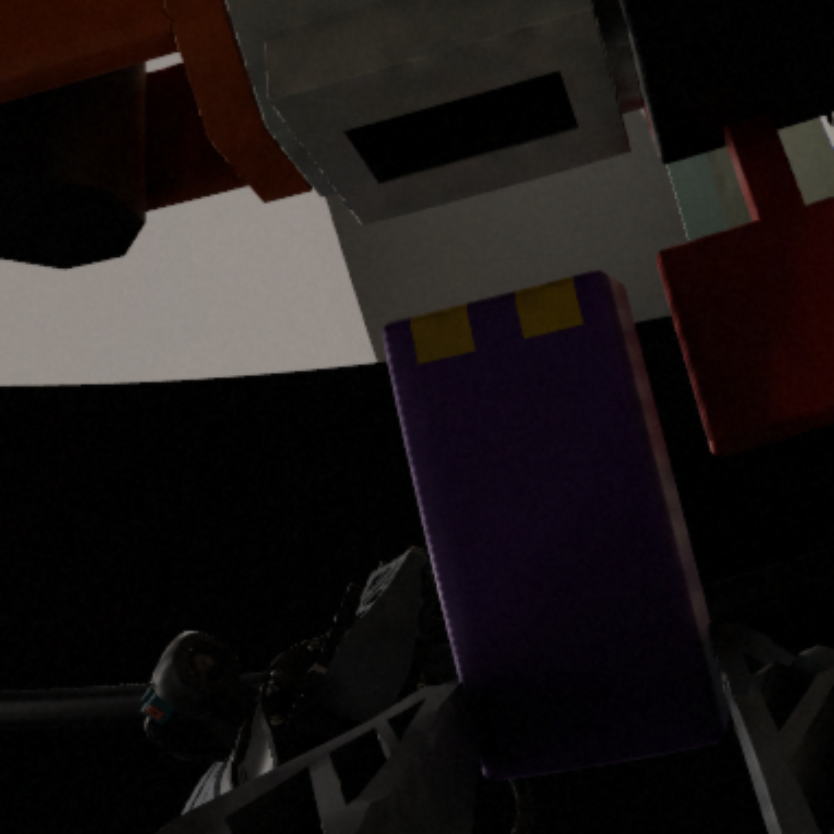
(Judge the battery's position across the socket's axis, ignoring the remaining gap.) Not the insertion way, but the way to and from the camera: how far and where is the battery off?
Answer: 1.9 mm too close to the camera
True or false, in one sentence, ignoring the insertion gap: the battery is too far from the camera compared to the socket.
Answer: False, it is not too far from the camera.
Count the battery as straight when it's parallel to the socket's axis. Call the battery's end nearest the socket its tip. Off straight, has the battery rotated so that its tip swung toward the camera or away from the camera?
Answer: Toward the camera
